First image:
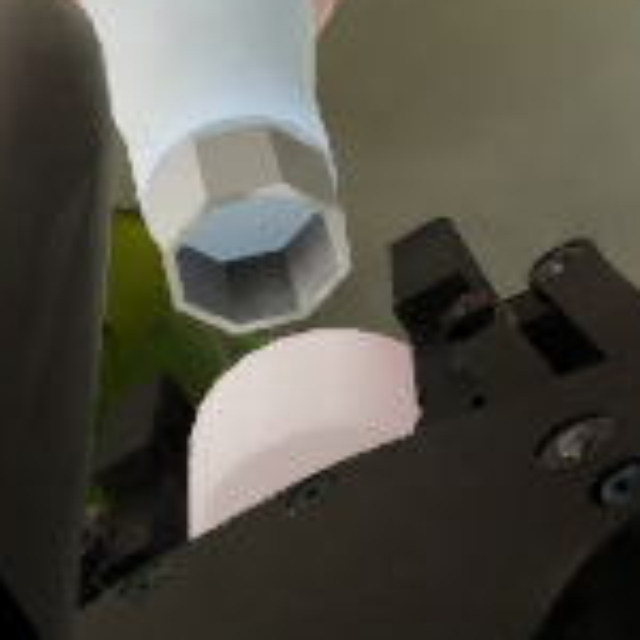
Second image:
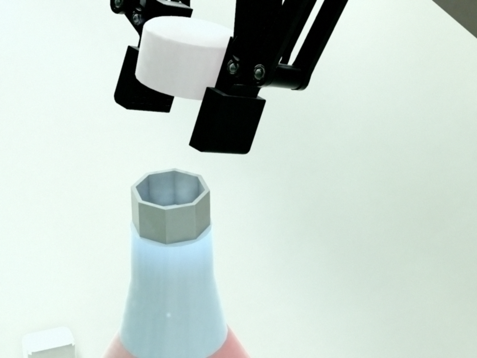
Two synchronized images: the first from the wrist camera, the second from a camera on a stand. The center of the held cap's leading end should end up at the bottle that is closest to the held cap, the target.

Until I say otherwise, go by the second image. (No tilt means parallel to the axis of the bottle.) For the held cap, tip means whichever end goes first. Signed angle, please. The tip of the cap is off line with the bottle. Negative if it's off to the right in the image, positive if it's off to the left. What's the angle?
11.1°
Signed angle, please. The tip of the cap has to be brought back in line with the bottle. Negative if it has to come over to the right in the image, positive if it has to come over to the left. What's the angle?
-11.1°
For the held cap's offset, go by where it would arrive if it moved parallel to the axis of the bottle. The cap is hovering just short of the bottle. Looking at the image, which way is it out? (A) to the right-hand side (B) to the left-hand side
A
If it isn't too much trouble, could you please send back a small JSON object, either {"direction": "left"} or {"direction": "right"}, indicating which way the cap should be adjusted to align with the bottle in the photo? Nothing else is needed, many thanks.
{"direction": "left"}
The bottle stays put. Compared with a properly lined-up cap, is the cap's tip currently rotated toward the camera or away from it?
The tip is rotated 9.0° toward the camera.
